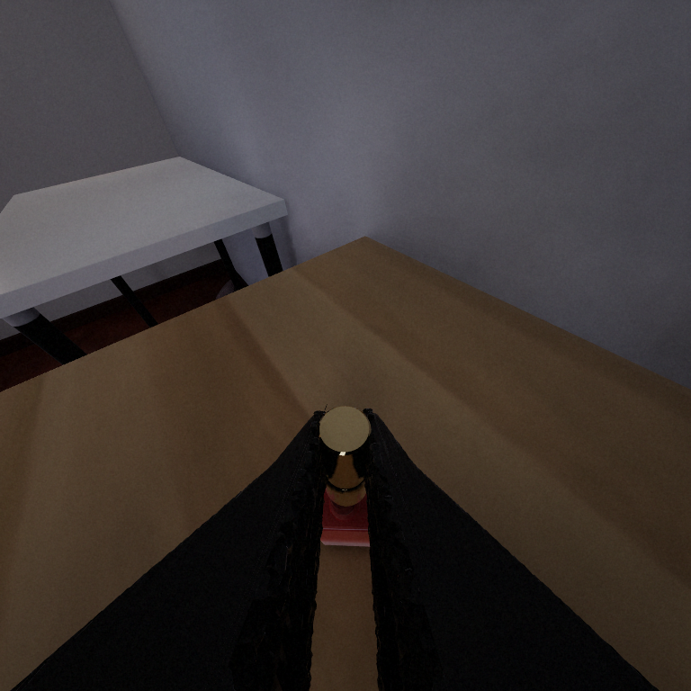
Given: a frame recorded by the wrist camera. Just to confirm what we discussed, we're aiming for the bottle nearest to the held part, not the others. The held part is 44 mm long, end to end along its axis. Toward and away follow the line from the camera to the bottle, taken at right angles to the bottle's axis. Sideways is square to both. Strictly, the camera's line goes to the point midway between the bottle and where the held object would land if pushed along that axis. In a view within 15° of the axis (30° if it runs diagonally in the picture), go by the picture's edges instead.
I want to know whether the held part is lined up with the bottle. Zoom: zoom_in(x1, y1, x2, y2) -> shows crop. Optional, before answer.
zoom_in(300, 430, 400, 530)
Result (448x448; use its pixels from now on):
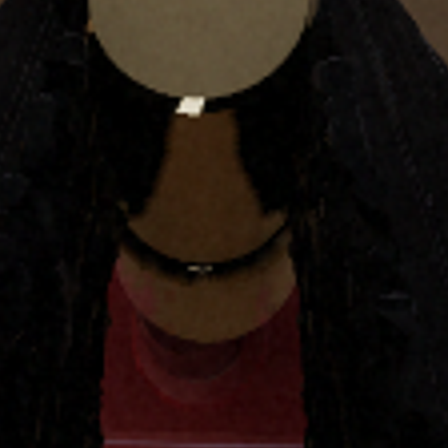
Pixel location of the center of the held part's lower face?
(208, 231)
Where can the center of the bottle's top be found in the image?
(188, 297)
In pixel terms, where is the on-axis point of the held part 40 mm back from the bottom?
(199, 16)
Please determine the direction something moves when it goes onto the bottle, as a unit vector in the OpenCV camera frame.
[0.11, 0.70, 0.71]
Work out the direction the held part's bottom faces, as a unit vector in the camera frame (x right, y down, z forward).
[0.02, 0.70, 0.71]
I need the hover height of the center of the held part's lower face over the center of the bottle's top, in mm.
19 mm
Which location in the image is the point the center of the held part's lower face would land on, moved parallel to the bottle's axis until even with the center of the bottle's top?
(228, 297)
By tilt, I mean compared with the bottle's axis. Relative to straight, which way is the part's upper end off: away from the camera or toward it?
Its upper end is off toward the camera.
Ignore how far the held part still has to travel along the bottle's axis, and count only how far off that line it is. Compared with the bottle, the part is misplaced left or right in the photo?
Right
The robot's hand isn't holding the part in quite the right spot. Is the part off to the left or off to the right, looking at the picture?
It's off to the right.
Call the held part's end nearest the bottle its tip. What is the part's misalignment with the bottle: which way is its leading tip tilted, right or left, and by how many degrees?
Left, 5 degrees
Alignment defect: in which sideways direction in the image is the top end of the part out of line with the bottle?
Right
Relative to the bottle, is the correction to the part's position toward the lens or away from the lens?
Away from the lens
